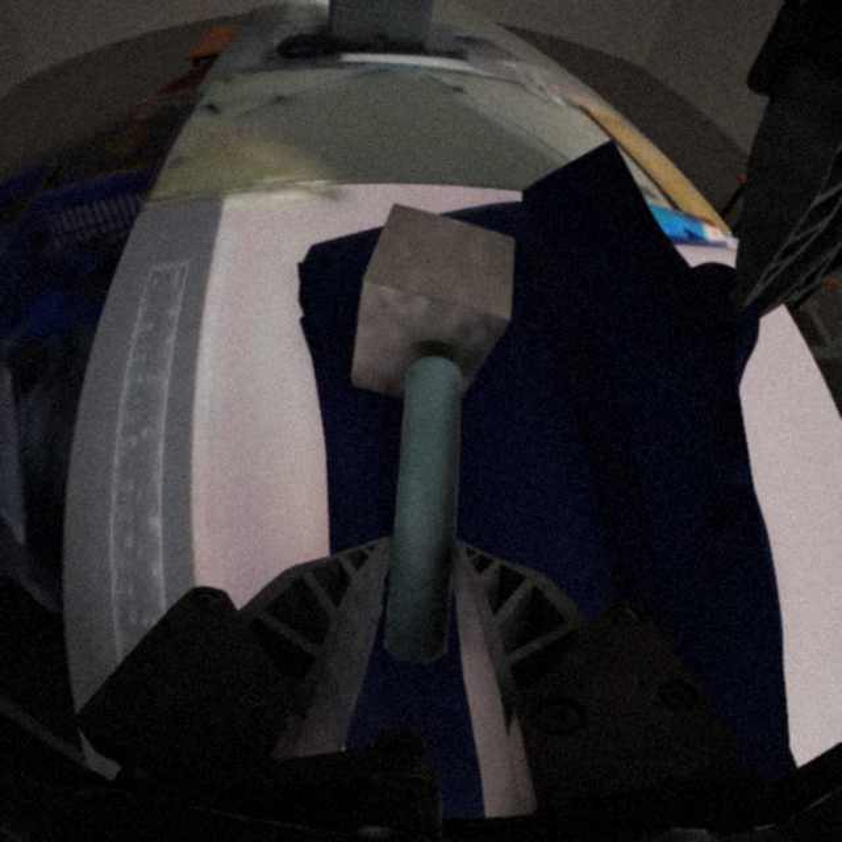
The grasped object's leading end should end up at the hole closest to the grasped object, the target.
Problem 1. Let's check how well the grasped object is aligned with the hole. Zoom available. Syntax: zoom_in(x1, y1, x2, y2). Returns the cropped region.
zoom_in(310, 340, 560, 590)
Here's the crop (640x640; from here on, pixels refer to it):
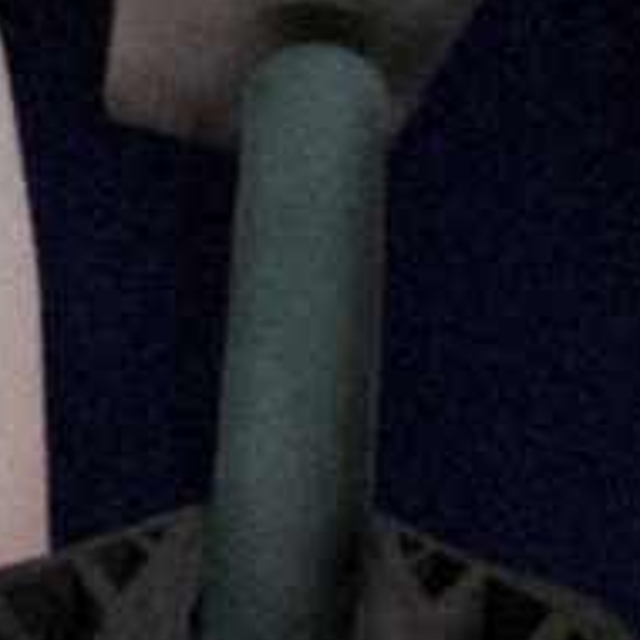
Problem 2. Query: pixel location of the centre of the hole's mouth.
(321,46)
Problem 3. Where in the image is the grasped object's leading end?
(318,63)
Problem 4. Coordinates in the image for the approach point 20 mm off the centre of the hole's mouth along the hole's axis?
(294,181)
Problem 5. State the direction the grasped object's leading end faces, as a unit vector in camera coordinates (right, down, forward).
[0.07, -0.94, 0.34]
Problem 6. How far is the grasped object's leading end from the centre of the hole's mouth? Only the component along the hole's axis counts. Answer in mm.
1.3 mm
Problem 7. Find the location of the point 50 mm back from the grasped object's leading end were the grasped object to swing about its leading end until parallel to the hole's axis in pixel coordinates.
(244,439)
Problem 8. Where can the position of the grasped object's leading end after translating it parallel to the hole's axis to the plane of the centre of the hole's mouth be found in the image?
(319,55)
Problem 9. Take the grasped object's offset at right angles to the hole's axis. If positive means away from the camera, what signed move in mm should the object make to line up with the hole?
-2.2 mm
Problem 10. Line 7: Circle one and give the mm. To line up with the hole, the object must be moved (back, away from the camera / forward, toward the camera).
Forward, toward the camera, 2.2 mm
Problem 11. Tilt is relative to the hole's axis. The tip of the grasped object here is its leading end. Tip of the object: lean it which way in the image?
Right
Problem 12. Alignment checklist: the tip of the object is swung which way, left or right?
left
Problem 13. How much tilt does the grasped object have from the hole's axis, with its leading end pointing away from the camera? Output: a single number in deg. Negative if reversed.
-6
